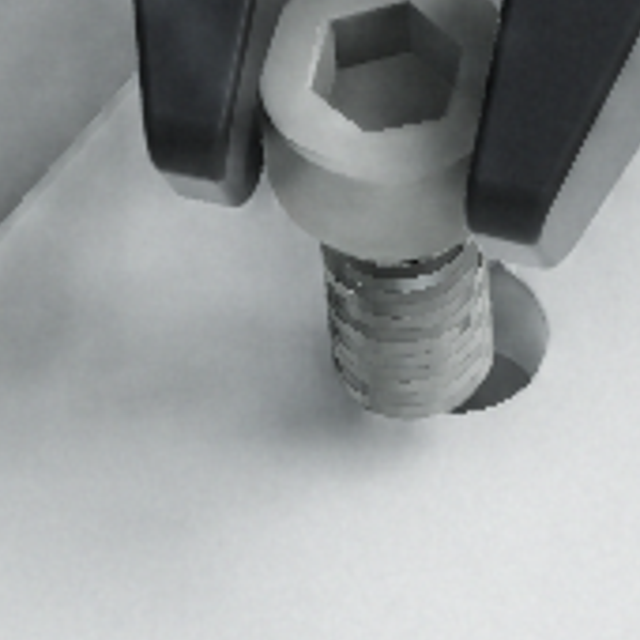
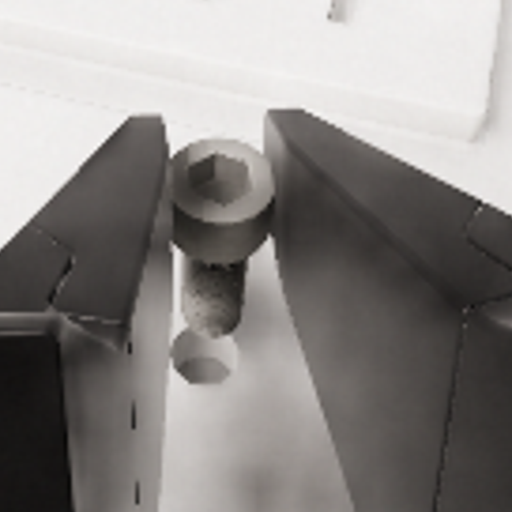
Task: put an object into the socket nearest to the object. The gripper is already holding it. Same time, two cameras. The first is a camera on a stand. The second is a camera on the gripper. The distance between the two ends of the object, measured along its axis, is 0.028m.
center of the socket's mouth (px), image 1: (458, 334)
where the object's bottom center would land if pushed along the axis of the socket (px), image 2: (210, 326)

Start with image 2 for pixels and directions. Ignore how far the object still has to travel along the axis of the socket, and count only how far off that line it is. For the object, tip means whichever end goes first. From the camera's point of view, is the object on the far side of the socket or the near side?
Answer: The far side

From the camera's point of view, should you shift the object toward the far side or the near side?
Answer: The near side
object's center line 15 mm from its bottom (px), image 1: (399, 205)

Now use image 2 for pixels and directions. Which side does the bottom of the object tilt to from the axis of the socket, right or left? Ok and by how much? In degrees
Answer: 1° left

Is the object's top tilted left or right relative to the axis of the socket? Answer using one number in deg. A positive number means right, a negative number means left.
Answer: +1
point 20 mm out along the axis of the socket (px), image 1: (452, 133)
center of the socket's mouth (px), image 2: (204, 353)
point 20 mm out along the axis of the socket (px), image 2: (205, 271)
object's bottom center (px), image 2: (211, 311)

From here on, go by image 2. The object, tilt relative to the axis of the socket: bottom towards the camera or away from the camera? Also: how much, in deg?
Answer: 1° towards
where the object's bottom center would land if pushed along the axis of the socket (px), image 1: (415, 395)
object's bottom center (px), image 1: (413, 355)
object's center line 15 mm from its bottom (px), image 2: (215, 246)
